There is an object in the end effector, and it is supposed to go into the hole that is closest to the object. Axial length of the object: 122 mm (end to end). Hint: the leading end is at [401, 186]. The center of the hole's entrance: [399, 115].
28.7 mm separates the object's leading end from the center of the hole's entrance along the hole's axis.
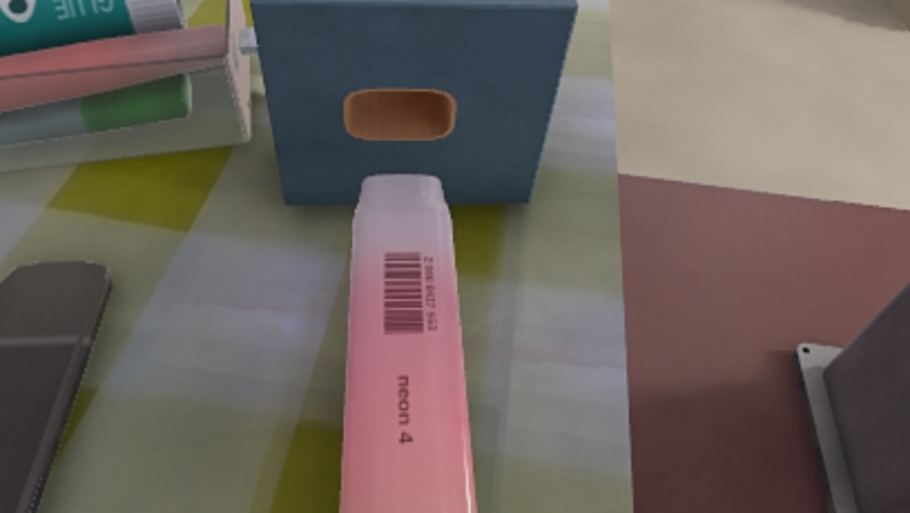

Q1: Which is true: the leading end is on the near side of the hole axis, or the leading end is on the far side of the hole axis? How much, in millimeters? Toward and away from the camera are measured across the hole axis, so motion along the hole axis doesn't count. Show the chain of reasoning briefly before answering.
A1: Leading end at [401, 186], hole at [399, 115]
Gap along the axis ≈ 28.7 mm
Pushed straight in, it lands at [399, 115]
Its miss has a component of 0.6 px to the near side
Scale that way ≈ 2.44 px/mm
Offset = 0.6 / 2.44 = 0.2 mm
Final answer: Near side, 0.2 mm
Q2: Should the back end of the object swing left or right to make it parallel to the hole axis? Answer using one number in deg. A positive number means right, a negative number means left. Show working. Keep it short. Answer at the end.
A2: Leading end at [401, 186]
50 mm back along its center line: [405, 361]
If it were straight, that would be at [406, 356]
The difference has a component of 1.6 px left
At about 4.52 px/mm, that's 1.6 / 4.52 = 0.4 mm
Its back end leans asin(0.4 / 50) = 0° that way
Final answer: 0
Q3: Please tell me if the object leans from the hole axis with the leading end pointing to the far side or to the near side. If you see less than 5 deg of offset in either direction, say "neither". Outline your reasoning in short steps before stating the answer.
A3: Leading end at [401, 186]
50 mm back along its center line: [405, 361]
If it were straight, that would be at [406, 356]
The difference has a component of 4.9 px to the far side
At about 2.12 px/mm, that's 4.9 / 2.12 = 2.3 mm
Its back end leans asin(2.3 / 50) = 3° that way, so its leading end points to the near side
Final answer: neither
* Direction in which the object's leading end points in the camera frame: [-0.06, -0.76, 0.65]
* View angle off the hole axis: 42 deg
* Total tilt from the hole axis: 3 deg
